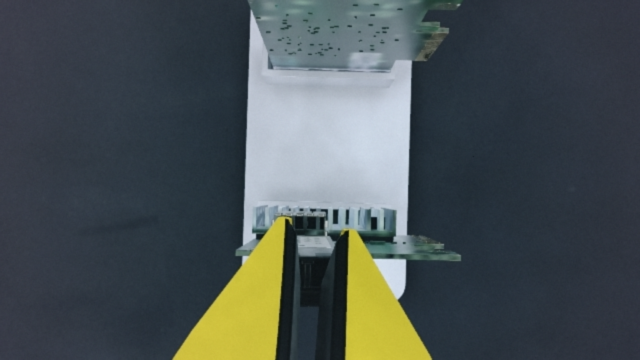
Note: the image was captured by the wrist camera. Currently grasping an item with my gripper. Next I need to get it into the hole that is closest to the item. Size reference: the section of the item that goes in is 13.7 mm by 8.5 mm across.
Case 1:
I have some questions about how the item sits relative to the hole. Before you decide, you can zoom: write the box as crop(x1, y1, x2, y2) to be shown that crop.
crop(250, 200, 360, 310)
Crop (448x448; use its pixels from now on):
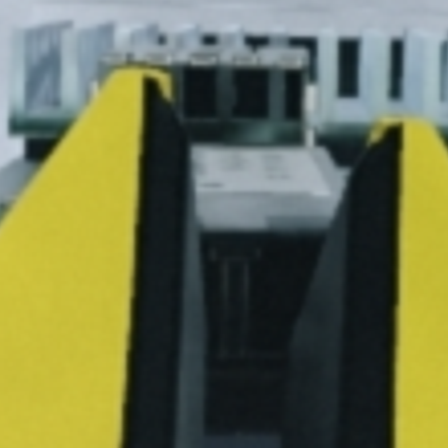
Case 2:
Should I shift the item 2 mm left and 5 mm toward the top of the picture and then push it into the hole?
No. Swing the item's back end 2 degrees left, pivoting on its leading end. Then make that move, and slide it straight in.
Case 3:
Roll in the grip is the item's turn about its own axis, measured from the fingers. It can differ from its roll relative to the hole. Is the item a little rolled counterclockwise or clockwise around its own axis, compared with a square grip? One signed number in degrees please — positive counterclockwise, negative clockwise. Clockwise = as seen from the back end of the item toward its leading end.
5
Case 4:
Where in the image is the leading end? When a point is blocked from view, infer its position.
(223, 207)
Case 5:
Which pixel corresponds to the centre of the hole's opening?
(200, 137)
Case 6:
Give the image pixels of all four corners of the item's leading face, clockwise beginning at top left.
(122, 143), (326, 145), (324, 271), (120, 268)
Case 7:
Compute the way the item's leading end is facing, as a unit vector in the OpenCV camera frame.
[-0.03, 0.01, 1.00]
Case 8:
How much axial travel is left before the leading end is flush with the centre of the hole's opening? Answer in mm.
Unclear when looking along the axis: probably 0 to 9 mm. A side view would settle it.
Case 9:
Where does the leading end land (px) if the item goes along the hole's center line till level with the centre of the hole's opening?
(224, 204)
